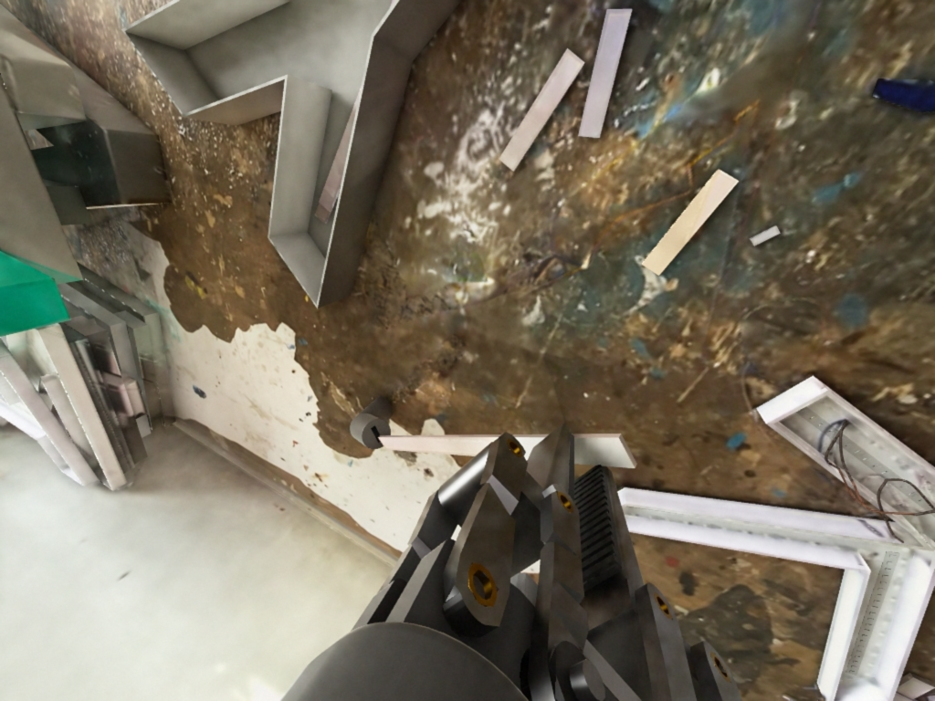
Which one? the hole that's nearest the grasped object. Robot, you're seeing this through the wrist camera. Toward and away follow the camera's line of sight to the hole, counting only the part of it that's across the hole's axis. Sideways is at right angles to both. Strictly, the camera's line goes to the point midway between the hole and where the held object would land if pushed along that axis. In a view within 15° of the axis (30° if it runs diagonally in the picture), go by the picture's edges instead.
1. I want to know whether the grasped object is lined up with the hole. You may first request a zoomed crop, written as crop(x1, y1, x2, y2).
crop(340, 380, 440, 480)
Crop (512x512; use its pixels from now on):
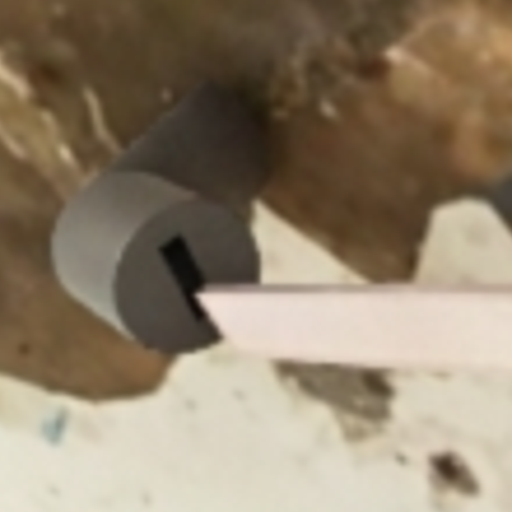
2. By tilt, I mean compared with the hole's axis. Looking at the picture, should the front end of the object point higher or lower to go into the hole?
higher
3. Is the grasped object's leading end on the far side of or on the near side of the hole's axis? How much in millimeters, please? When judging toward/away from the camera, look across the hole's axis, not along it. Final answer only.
far side, 4.4 mm
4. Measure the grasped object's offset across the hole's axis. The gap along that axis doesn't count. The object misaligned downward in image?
Yes
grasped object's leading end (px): (221, 320)
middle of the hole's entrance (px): (189, 277)
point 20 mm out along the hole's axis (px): (220, 295)
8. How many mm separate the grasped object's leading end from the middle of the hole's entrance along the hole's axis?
Hard to tell from this far: probably 11 to 51 mm. A closer look would help.
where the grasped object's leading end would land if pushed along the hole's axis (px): (194, 304)
